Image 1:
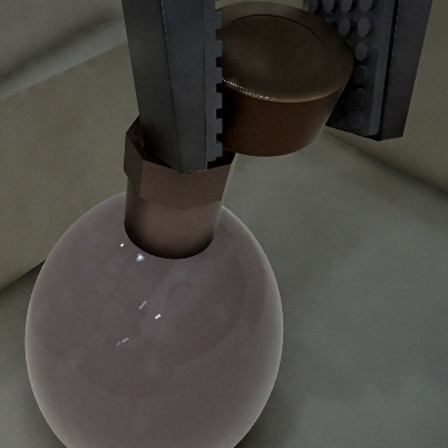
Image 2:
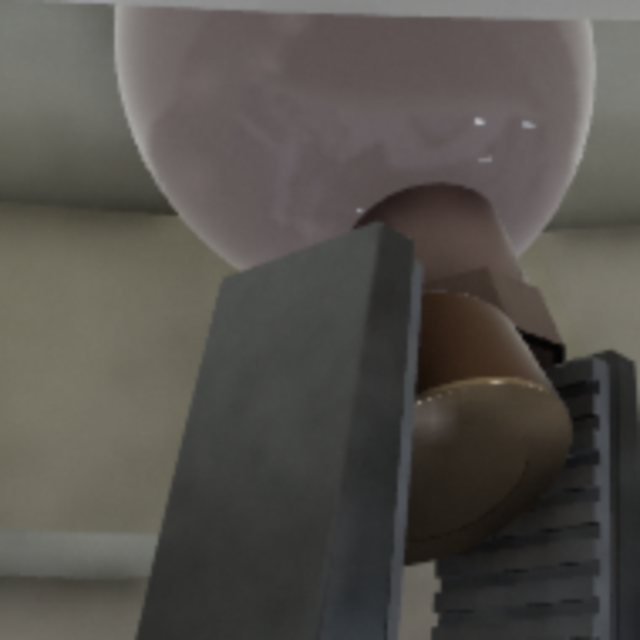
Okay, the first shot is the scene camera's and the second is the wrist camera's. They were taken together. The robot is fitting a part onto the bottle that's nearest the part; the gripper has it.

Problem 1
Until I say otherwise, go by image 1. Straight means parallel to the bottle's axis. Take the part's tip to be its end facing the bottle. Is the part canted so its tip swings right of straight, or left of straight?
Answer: Left
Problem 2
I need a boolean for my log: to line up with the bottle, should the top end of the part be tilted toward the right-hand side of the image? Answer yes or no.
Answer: no
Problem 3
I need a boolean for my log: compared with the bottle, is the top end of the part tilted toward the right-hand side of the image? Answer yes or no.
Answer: yes
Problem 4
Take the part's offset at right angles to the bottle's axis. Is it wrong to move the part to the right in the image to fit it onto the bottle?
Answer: Yes
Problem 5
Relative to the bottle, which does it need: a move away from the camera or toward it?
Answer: toward
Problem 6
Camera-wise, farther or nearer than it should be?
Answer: Farther
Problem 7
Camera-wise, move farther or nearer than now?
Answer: Nearer
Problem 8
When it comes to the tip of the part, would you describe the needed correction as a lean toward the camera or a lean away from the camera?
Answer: Toward
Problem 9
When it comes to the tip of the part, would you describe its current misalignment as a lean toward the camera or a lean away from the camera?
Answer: Away
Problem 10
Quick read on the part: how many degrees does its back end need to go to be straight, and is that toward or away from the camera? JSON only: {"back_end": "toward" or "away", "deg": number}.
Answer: {"back_end": "away", "deg": 8}
